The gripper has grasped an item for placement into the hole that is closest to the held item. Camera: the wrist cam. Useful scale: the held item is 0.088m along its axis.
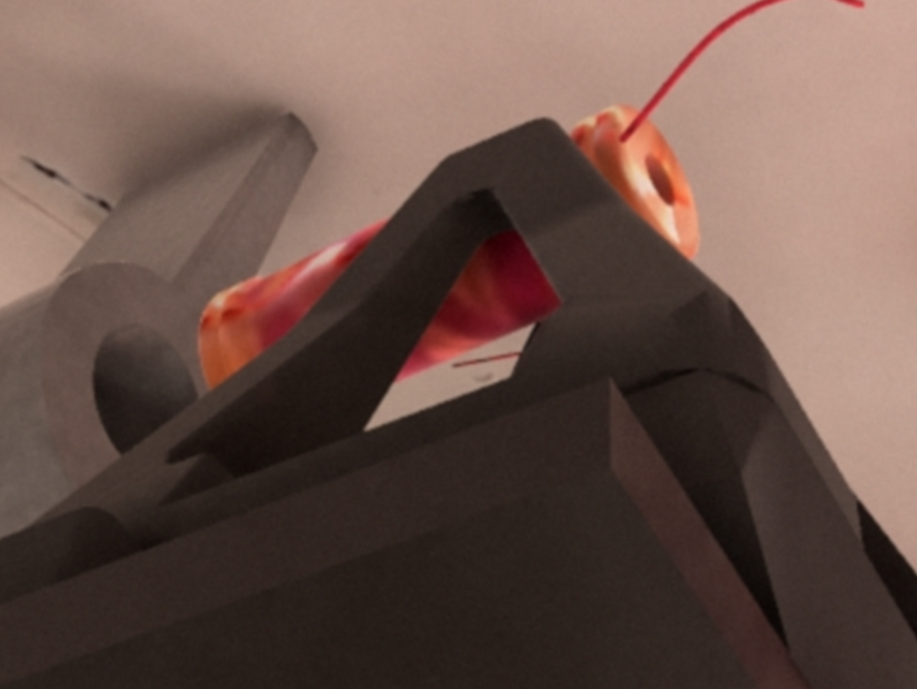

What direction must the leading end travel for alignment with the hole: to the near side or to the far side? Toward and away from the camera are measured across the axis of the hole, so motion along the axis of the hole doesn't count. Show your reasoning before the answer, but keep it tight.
Leading end at (244, 367), hole at (149, 401)
Gap along the axis ≈ 18.0 mm
Pushed straight in, it lands at (134, 415)
Its miss has a component of 19.0 px to the near side
Scale that way ≈ 5.01 px/mm
Offset = 19.0 / 5.01 = 3.8 mm
=> far side
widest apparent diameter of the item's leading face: 157 px
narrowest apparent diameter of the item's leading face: 89 px
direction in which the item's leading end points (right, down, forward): [-0.82, 0.44, 0.36]
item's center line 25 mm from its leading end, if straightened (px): (408, 295)
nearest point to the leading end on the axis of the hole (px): (257, 353)
